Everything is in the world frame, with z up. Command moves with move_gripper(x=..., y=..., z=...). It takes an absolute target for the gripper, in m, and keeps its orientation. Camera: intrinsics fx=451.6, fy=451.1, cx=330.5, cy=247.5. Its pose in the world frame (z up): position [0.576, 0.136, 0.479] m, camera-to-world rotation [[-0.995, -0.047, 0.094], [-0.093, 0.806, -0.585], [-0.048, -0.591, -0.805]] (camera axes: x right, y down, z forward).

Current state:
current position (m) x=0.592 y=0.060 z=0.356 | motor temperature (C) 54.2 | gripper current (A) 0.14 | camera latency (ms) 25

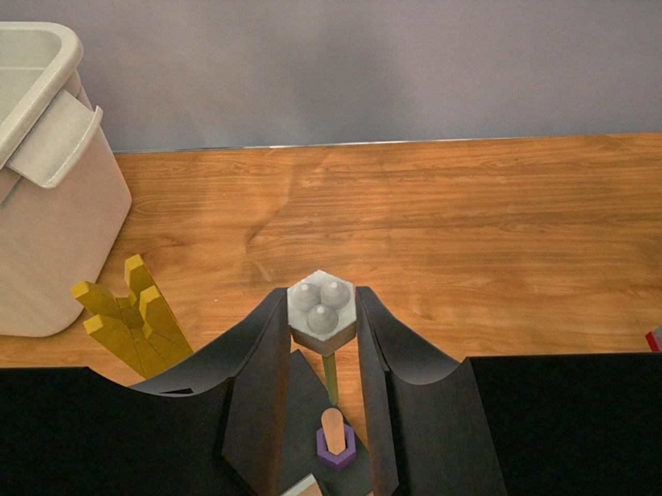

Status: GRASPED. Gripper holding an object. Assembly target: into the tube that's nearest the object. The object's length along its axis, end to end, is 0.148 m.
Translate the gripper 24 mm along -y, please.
move_gripper(x=0.592, y=0.036, z=0.356)
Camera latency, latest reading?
25 ms
